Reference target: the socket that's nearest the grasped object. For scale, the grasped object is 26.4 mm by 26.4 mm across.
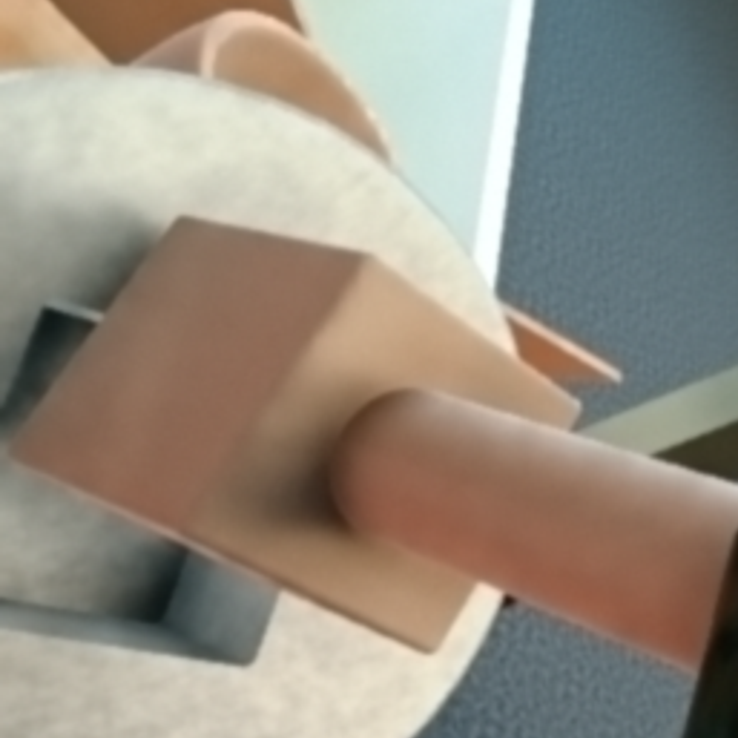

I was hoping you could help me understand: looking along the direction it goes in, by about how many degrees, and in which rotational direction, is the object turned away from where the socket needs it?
13° clockwise
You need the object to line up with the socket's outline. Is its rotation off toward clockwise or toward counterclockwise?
It's off toward clockwise.
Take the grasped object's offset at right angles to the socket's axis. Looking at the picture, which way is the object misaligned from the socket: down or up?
Up
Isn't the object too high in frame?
Yes
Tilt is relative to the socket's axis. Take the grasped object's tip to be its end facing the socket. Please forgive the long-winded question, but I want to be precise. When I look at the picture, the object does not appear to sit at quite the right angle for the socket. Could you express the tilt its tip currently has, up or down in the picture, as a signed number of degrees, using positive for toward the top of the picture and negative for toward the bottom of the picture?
+2°
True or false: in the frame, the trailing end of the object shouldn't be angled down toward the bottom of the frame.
True
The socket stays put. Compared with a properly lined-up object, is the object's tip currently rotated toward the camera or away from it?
The tip is rotated 4° toward the camera.
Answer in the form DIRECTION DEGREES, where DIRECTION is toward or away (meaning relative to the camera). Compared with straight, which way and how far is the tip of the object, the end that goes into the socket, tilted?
toward 4
